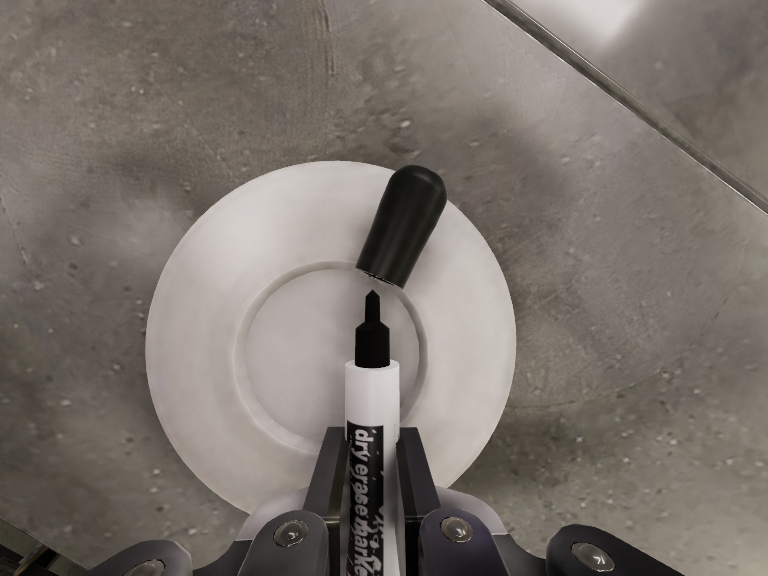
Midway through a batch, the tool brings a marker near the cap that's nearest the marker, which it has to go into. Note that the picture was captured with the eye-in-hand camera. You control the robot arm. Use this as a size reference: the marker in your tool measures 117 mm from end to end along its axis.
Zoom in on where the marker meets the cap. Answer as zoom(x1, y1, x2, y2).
zoom(200, 230, 400, 430)
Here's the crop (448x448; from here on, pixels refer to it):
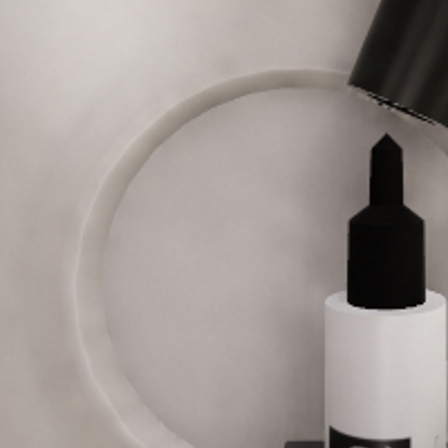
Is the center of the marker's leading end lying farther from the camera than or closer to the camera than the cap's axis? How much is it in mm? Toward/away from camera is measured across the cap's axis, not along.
Hard to tell from this view: somewhere between 16.0 mm closer and 10.0 mm farther. A closer look or another angle would help.
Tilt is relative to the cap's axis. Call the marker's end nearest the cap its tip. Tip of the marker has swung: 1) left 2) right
1
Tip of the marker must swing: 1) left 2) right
2
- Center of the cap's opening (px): (400, 109)
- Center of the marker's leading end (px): (386, 132)
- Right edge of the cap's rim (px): (436, 124)
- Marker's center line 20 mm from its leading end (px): (386, 292)
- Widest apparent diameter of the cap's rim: 77 px
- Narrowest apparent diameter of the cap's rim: 4 px
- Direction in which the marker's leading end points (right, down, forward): [0.00, -1.00, 0.00]
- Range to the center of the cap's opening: 9.6 cm
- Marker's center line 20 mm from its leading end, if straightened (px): (321, 279)
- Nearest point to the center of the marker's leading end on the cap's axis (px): (389, 134)
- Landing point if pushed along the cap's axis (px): (399, 104)
